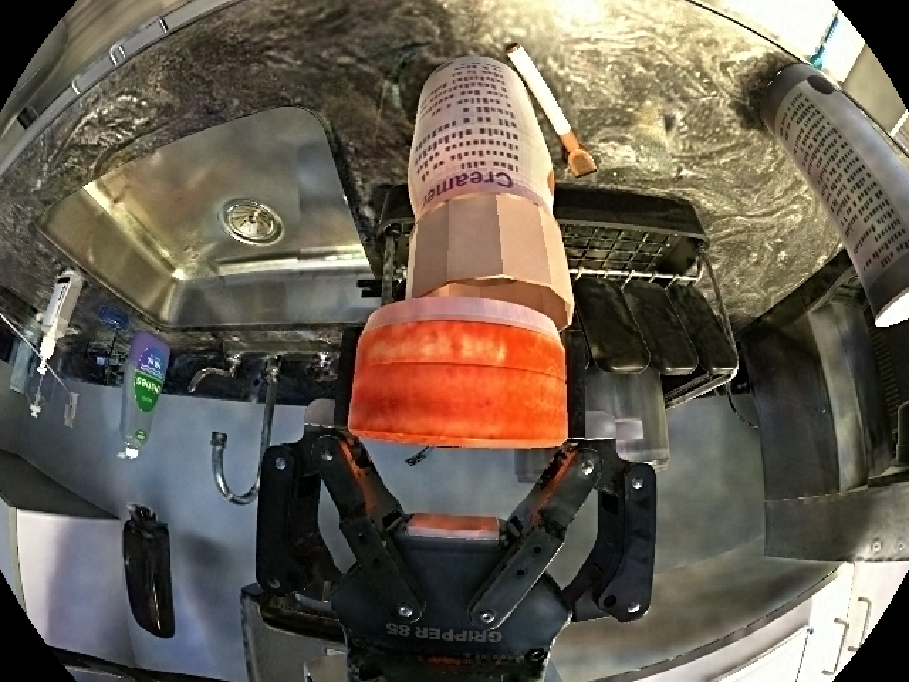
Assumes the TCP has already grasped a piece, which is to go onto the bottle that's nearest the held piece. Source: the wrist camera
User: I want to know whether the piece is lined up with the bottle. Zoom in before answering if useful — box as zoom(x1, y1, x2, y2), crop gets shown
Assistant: zoom(240, 110, 660, 530)
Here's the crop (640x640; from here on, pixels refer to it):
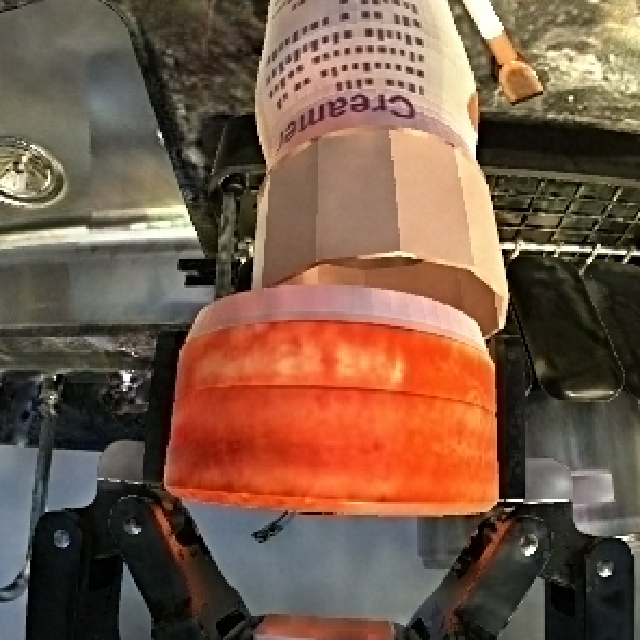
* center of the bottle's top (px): (380, 323)
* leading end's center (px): (337, 337)
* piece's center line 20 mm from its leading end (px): (333, 424)
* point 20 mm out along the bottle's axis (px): (383, 400)
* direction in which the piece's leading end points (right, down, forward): [0.05, -0.97, 0.25]
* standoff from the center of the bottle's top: 7.0 mm
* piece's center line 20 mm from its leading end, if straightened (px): (338, 421)
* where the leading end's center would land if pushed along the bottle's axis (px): (337, 311)
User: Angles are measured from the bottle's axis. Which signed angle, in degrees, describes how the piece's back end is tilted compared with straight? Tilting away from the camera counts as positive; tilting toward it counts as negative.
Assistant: +8.0°
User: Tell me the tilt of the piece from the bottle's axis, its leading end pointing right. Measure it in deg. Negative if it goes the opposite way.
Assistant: 3.3
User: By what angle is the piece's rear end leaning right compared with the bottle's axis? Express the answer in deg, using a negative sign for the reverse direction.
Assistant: -3.3
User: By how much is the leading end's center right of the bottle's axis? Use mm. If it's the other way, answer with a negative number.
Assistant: -10.2
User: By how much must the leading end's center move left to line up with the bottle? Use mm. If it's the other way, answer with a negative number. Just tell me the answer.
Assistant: -10.2
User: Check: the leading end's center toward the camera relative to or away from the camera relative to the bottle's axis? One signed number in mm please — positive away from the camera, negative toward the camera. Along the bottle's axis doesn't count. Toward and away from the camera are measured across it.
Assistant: -7.4
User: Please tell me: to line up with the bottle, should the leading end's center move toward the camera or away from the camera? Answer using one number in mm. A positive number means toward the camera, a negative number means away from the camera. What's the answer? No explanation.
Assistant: -7.4
